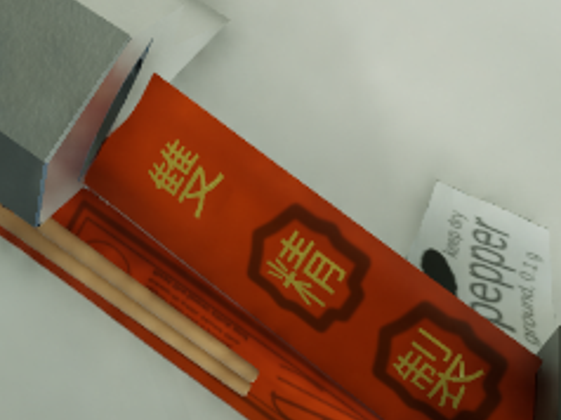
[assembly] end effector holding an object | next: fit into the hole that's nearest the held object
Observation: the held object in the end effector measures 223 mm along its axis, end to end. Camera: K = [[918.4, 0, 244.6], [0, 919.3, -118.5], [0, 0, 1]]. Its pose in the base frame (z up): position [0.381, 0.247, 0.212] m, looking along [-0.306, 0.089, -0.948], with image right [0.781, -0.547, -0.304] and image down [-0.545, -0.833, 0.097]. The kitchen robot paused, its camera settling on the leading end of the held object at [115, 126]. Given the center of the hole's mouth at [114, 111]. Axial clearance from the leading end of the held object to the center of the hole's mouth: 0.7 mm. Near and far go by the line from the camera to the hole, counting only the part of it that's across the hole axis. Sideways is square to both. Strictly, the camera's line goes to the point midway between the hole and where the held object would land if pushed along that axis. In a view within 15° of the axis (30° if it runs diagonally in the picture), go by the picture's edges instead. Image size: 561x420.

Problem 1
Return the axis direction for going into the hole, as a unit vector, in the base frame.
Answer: [-0.46, 0.89, 0.00]
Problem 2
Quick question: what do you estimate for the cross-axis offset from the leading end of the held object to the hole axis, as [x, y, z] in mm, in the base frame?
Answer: [3.9, 2.0, 3.4]
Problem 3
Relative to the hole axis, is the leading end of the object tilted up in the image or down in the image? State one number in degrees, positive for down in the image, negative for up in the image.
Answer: -3
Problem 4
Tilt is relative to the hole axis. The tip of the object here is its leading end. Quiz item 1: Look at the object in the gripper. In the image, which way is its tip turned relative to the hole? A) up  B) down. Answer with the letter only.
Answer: A
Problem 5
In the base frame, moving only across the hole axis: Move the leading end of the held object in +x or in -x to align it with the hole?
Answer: +x
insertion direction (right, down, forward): [-0.84, -0.49, 0.22]
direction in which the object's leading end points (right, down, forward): [-0.81, -0.54, 0.23]
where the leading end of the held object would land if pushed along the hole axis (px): [112, 124]
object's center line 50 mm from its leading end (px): [338, 299]
